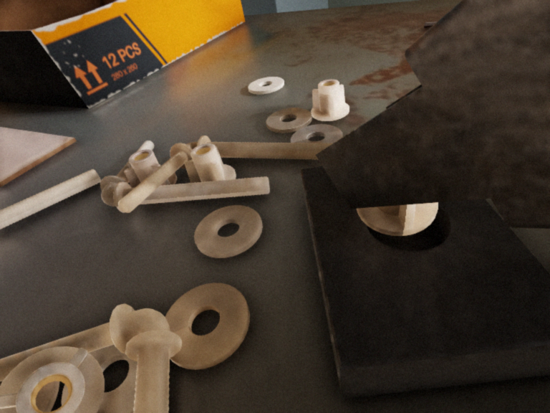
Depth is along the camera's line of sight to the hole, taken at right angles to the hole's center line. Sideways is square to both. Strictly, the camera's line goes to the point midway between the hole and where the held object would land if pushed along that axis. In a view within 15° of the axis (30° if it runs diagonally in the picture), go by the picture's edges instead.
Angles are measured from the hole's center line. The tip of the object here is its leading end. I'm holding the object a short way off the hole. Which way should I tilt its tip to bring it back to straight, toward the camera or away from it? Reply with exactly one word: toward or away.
toward
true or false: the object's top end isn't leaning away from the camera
true
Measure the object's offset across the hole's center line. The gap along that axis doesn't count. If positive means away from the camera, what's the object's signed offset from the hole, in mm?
+2.3 mm
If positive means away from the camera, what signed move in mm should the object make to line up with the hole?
-2.3 mm
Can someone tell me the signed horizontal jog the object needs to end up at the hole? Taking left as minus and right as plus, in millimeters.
+3.9 mm
